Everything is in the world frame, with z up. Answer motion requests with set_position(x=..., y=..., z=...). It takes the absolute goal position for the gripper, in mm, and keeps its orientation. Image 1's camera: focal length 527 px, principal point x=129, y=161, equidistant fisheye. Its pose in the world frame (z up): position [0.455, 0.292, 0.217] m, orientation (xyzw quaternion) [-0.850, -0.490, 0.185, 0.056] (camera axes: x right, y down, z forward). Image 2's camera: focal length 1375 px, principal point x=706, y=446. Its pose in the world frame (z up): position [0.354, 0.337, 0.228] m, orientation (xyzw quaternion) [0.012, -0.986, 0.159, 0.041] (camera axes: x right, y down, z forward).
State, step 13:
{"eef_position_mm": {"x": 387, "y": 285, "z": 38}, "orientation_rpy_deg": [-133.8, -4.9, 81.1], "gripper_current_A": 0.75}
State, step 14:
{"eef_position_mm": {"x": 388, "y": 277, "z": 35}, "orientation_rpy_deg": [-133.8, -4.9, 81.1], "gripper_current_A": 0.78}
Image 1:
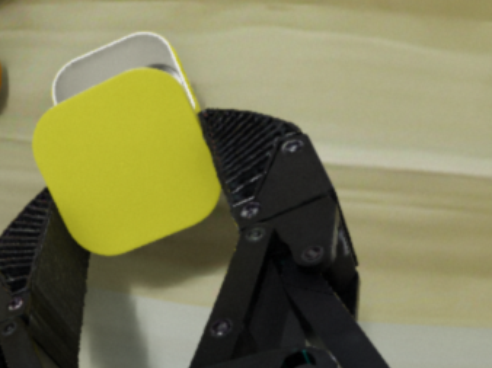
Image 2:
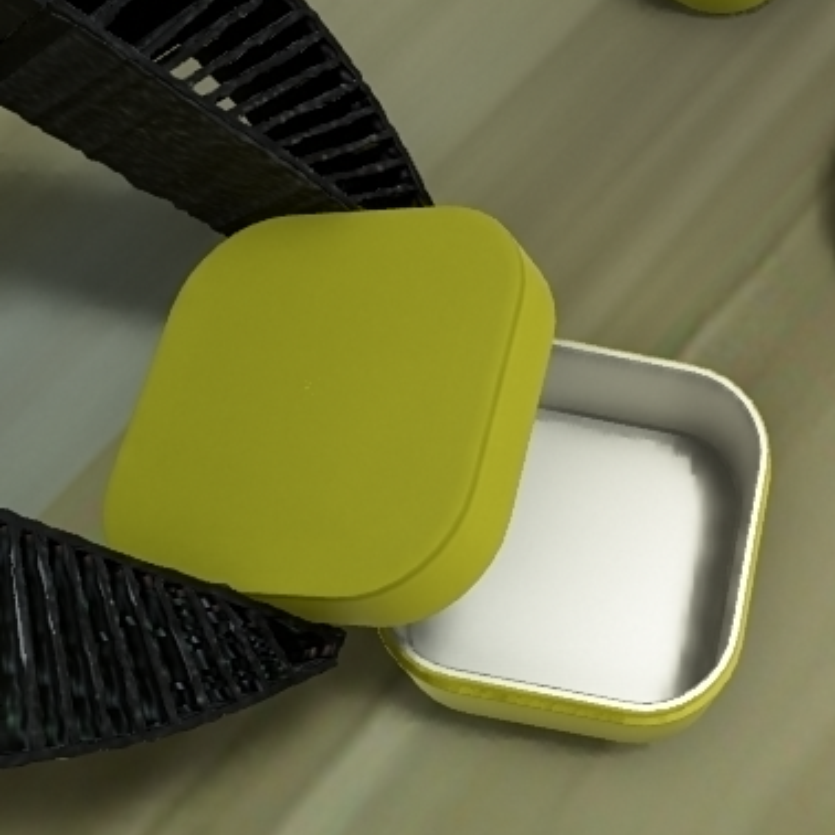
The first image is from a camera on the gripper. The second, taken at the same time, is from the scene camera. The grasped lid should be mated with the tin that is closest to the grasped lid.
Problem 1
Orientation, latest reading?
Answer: [-133.8, -4.9, 81.1]
